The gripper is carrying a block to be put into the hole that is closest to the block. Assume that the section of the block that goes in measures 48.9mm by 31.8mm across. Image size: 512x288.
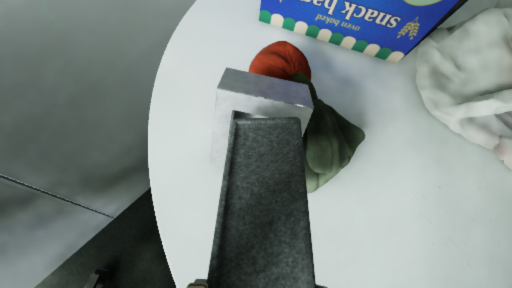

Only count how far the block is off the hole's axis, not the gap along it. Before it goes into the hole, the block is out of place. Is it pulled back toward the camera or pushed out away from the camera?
Pulled back
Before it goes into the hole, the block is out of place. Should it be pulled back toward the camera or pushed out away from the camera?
Pushed out
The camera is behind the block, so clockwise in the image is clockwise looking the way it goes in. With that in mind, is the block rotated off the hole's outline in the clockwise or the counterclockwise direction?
It's rotated off in the counterclockwise direction.
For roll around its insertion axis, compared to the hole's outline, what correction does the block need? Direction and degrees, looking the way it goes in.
Clockwise 16°
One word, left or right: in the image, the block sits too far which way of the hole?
right
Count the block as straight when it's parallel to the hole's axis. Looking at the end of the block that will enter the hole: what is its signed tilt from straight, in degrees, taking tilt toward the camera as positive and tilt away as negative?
14°
